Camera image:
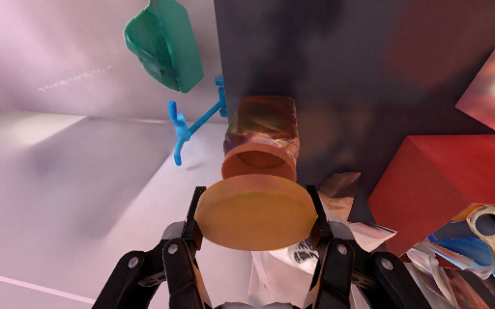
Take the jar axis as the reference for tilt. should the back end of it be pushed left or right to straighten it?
left
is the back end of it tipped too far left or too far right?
right
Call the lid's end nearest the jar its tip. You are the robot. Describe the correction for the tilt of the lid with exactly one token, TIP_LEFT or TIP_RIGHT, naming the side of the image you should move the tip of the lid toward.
TIP_RIGHT
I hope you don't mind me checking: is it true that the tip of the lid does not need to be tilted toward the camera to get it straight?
No
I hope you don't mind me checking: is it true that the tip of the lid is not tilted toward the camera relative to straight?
Yes
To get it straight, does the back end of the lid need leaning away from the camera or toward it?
Away from the camera
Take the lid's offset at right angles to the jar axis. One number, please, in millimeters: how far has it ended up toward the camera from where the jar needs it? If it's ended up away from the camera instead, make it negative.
+18.2 mm
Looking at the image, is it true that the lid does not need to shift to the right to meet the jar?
Yes
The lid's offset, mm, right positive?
2.0 mm
